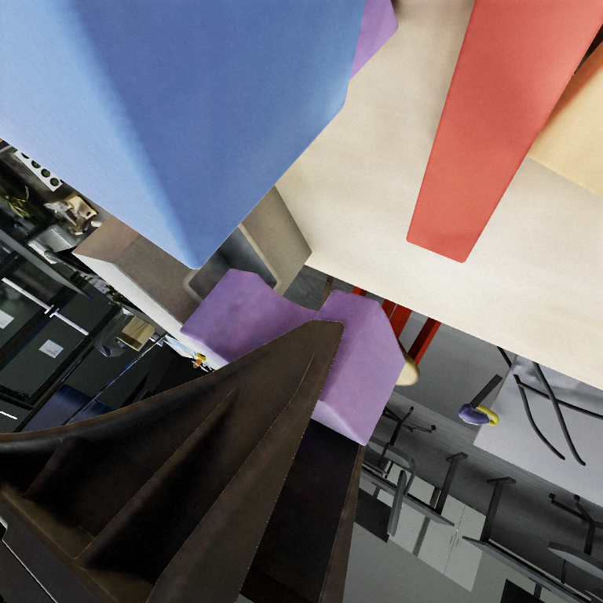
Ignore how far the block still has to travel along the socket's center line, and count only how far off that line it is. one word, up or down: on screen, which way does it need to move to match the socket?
up
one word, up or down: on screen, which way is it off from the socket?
down
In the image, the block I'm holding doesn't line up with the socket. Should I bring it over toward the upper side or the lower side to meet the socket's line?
upper
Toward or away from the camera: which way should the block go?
Away from the camera
